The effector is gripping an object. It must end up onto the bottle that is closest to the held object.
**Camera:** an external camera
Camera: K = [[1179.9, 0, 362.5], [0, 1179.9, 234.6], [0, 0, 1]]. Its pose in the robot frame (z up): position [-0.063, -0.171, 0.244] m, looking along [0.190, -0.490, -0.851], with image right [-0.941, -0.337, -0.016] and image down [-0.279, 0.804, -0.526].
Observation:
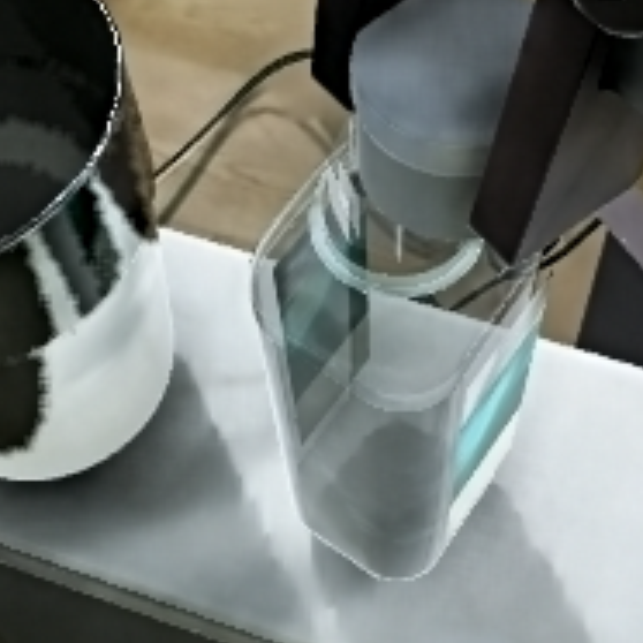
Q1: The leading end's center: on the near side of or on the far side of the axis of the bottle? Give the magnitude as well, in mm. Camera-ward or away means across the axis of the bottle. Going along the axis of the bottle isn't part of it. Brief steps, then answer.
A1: Leading end at (453, 158), bottle at (399, 156)
Gap along the axis ≈ 6.2 mm
Pushed straight on, it lands at (451, 187)
Its miss has a component of 28.3 px to the near side
Scale that way ≈ 6.63 px/mm
Offset = 28.3 / 6.63 = 4.3 mm
So: near side, 4.3 mm
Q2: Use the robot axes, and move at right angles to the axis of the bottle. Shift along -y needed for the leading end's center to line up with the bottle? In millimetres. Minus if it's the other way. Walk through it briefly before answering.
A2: Move right ≈ -6.6 mm, along [-0.96, -0.27, 0.00]
Move to the far side ≈ 4.3 mm, along [0.27, -0.96, 0.00]
y: -6.6 × -0.27 + 4.3 × -0.96 = -2.3 mm
So: 2.3
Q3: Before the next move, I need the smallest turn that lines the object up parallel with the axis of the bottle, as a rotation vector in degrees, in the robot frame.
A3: [1, 0, 0]
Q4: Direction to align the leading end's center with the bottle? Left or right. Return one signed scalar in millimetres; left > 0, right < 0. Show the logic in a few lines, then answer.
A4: Leading end at (453, 158), bottle at (399, 156)
Gap along the axis ≈ 6.2 mm
Pushed straight on, it lands at (451, 187)
Its miss has a component of 53.1 px right
Scale that way ≈ 8.07 px/mm
Offset = 53.1 / 8.07 = 6.6 mm
So: 6.6
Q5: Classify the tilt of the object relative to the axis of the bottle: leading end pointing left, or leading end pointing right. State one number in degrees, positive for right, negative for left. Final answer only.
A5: 1
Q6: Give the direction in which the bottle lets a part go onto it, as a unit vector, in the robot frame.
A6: [0.00, 0.00, -1.00]
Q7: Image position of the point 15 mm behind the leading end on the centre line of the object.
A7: (458, 79)
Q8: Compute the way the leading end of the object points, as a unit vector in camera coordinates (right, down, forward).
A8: [0.03, 0.51, 0.86]
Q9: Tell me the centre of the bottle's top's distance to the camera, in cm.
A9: 14.8 cm
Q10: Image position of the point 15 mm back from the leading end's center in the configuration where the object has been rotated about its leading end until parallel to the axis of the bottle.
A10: (460, 77)
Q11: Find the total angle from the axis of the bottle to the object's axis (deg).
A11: 1°
